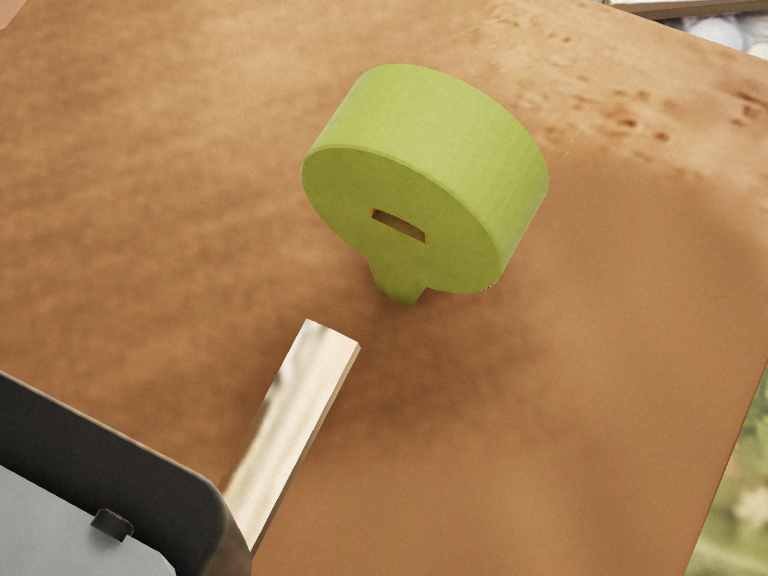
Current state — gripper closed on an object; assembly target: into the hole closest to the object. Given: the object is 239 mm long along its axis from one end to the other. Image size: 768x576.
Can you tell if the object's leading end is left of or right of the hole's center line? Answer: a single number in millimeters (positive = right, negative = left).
+0.1

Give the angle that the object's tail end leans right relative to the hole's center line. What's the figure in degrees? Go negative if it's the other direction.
+4

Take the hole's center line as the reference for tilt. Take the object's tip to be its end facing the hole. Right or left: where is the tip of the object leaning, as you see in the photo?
left

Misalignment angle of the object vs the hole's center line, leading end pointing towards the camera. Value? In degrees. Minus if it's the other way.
+9
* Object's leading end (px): (332, 332)
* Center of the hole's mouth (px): (398, 224)
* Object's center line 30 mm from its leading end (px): (266, 459)
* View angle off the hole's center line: 64°
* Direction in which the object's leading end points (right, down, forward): [0.44, -0.86, 0.24]
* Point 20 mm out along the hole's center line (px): (354, 295)
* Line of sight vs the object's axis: 79°
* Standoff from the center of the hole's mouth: 29.9 mm
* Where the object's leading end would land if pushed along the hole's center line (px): (399, 224)
